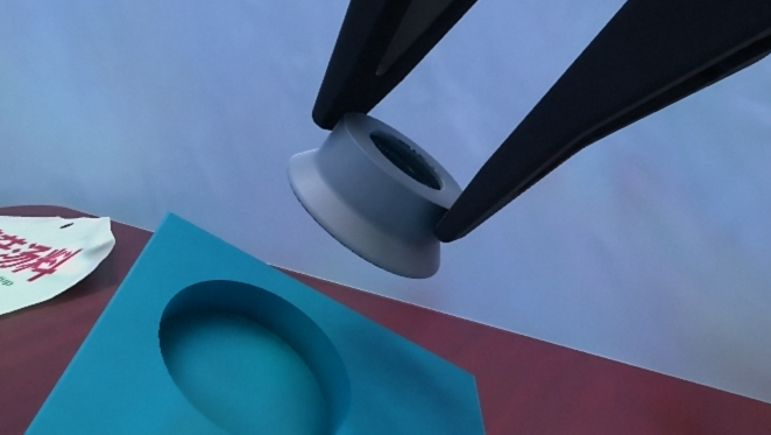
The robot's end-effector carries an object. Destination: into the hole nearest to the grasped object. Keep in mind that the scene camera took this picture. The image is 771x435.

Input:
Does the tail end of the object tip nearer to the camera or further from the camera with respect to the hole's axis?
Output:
Further
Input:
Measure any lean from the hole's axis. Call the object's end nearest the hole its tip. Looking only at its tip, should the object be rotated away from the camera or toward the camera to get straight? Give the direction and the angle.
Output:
Away from the camera, 2.4°
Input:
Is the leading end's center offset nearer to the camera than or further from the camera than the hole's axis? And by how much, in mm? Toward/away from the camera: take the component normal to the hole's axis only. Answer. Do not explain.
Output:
Further, 19.7 mm
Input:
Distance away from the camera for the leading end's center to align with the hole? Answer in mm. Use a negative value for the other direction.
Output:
-19.7
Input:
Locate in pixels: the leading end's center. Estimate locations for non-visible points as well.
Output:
x=364, y=214
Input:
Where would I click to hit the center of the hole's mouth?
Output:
x=262, y=356
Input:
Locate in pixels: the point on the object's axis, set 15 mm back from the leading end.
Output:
x=407, y=159
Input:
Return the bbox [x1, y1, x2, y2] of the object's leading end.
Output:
[285, 156, 437, 280]
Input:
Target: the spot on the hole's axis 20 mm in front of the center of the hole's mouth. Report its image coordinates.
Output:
x=317, y=284
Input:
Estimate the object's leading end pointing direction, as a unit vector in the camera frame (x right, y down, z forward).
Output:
[-0.60, 0.75, 0.27]
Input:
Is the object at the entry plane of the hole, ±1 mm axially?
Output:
No
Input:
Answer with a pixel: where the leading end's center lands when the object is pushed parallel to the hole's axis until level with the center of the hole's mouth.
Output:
x=294, y=307
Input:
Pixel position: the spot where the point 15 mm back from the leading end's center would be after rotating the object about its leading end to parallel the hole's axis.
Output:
x=406, y=160
